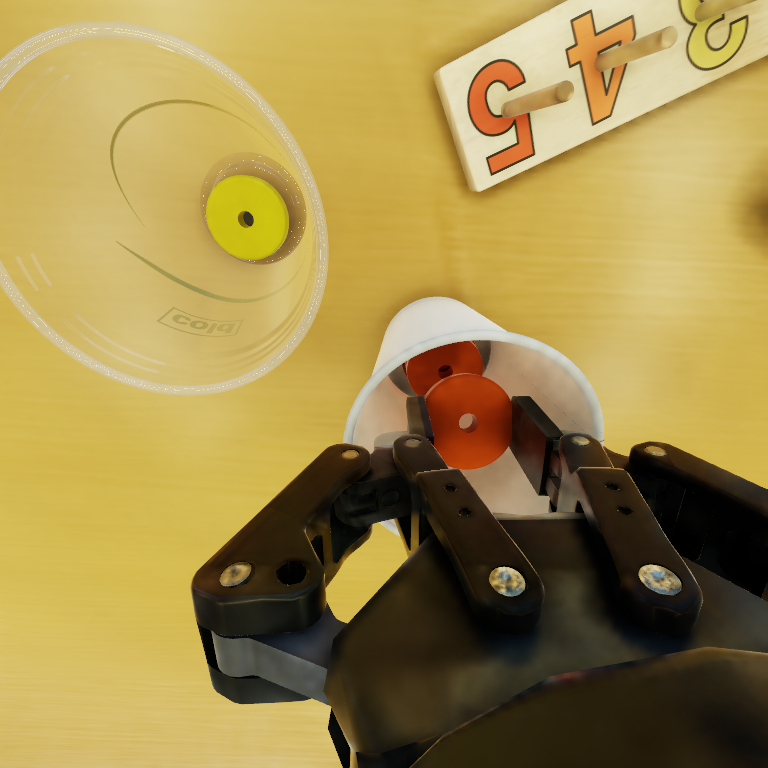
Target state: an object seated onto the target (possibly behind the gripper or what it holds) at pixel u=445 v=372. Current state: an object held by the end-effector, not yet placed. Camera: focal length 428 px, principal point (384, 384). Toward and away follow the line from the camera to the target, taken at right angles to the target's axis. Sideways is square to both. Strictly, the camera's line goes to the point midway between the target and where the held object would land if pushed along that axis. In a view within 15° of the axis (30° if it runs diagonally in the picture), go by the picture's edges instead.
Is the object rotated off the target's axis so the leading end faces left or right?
left

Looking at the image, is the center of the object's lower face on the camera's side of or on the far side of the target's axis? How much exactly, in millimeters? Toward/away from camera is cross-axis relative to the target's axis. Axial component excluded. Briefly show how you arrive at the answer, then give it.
Leading end at (463, 419), target at (445, 372)
Gap along the axis ≈ 41.4 mm
Pushed straight on, it lands at (448, 378)
Its miss has a component of 6.8 px away from the camera
Scale that way ≈ 1.83 px/mm
Offset = 6.8 / 1.83 = 3.7 mm
=> far side, 3.7 mm

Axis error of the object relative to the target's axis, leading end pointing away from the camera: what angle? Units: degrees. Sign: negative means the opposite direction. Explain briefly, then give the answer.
Leading end at (463, 419)
10 mm back along its center line: (469, 423)
If it were straight, that would be at (468, 432)
The difference has a component of 7.0 px towards the camera
At about 2.2 px/mm, that's 7.0 / 2.2 = 3.2 mm
Its rear end leans asin(3.2 / 10) = 19° that way, so its leading end points away from the camera
=> 19
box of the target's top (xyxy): [408, 336, 483, 405]
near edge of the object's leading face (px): (445, 377)
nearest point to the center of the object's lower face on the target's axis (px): (460, 412)
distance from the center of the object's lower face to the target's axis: 3.7 mm
